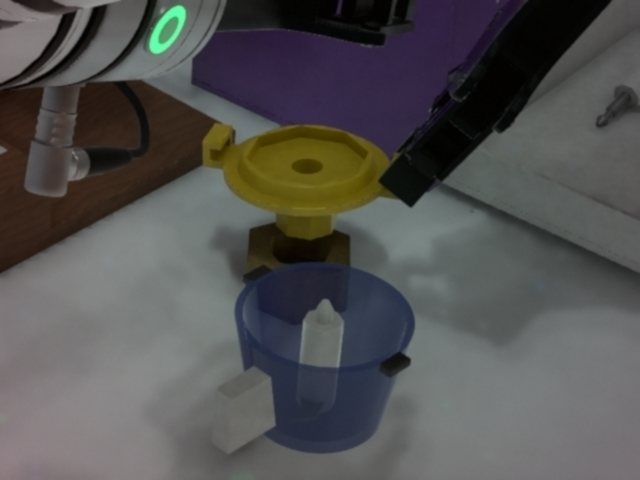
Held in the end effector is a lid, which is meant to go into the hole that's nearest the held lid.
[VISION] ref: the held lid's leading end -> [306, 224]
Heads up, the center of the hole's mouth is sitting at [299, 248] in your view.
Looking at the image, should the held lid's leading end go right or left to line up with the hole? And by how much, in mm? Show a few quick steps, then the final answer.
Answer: Lower end at [306, 224], hole at [299, 248]
Gap along the axis ≈ 2.9 mm
Pushed straight in, it lands at [305, 229]
Its miss has a component of 4.8 px right
Scale that way ≈ 2.4 px/mm
Offset = 4.8 / 2.4 = 2.0 mm
So: left, 2.0 mm

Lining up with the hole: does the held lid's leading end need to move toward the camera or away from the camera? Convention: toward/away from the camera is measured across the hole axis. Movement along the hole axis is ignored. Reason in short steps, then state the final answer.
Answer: Lower end at [306, 224], hole at [299, 248]
Gap along the axis ≈ 2.9 mm
Pushed straight in, it lands at [305, 229]
Its miss has a component of 18.9 px away from the camera
Scale that way ≈ 1.37 px/mm
Offset = 18.9 / 1.37 = 13.8 mm
So: toward

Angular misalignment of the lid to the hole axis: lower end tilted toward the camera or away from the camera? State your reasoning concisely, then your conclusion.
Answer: Lower end at [306, 224]
30 mm back along its center line: [307, 161]
If it were straight, that would be at [312, 163]
The difference has a component of 2.5 px away from the camera
At about 1.31 px/mm, that's 2.5 / 1.31 = 1.9 mm
Its top leans asin(1.9 / 30) = 4° that way, so its lower end points toward the camera
So: toward

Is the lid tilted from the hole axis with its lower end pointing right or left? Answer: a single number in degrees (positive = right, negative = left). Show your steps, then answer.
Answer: Lower end at [306, 224]
30 mm back along its center line: [307, 161]
If it were straight, that would be at [312, 163]
The difference has a component of 4.9 px left
At about 2.44 px/mm, that's 4.9 / 2.44 = 2.0 mm
Its top leans asin(2.0 / 30) = 4° that way, so its lower end points right
So: 4

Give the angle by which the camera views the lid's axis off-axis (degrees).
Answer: 59 degrees

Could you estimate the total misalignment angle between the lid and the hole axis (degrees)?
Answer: 5 degrees
